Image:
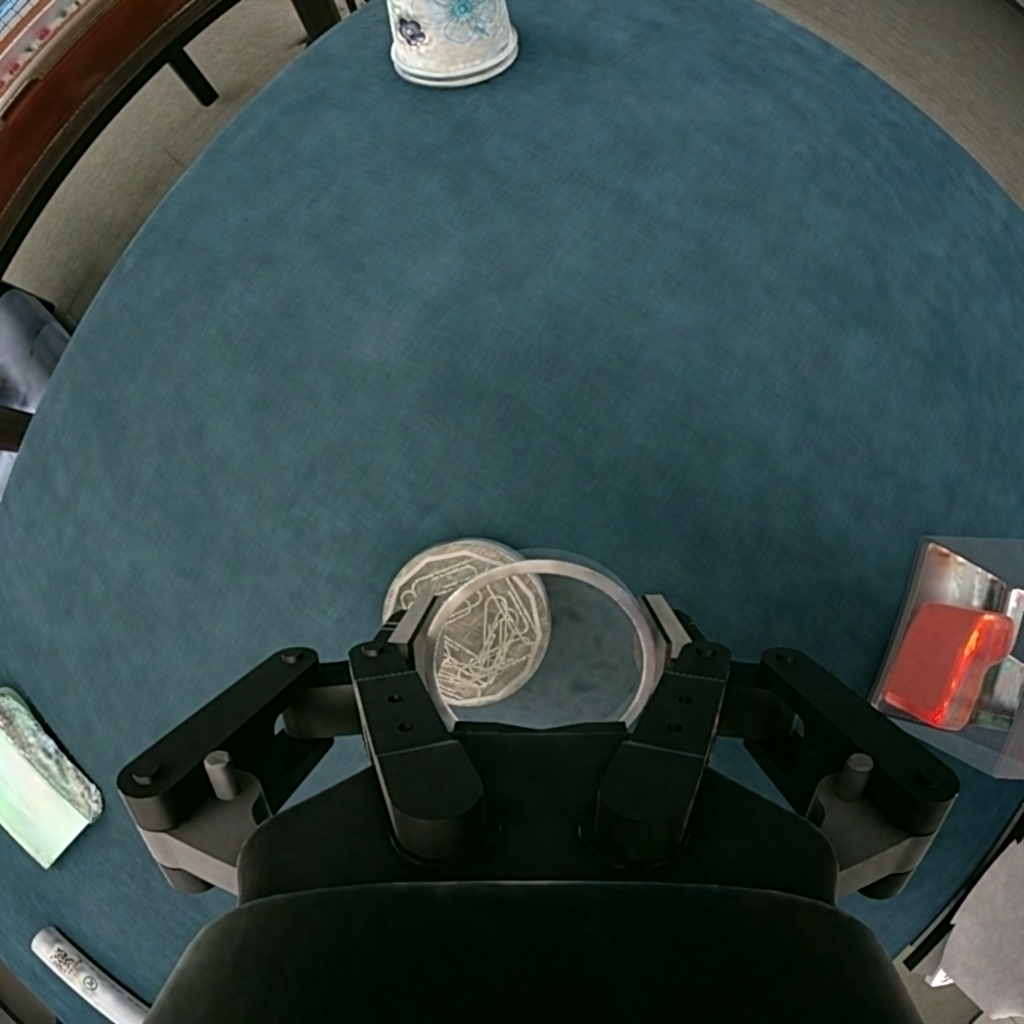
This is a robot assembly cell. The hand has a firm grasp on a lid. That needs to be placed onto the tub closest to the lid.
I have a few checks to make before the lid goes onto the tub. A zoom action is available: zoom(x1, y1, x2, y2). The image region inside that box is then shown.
zoom(330, 410, 790, 870)
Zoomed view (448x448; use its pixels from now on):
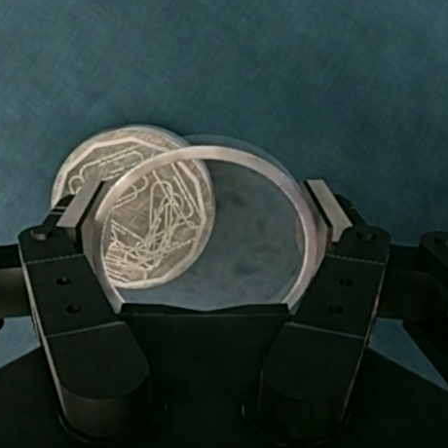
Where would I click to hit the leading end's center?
(204, 236)
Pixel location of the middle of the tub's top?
(128, 214)
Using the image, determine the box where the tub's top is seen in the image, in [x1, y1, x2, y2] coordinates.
[53, 137, 205, 286]
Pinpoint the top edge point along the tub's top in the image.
(127, 136)
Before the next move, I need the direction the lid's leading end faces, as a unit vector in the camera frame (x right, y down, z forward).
[0.05, -0.19, 0.98]
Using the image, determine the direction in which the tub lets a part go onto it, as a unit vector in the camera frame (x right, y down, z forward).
[0.05, 0.02, 1.00]
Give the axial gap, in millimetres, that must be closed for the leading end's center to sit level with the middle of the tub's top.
Hard to tell when looking along the axis: about 23 to 41 mm. A look from the side would help.
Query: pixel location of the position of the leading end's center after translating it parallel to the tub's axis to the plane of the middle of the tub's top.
(203, 214)
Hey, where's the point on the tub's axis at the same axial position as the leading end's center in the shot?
(113, 235)
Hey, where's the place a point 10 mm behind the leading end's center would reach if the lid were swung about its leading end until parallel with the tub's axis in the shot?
(204, 245)
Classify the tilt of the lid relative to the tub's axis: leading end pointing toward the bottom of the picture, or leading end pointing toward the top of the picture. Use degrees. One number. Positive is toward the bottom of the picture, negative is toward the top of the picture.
-12
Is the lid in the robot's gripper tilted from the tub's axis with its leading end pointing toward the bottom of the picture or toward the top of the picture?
up
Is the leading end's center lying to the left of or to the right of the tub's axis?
right
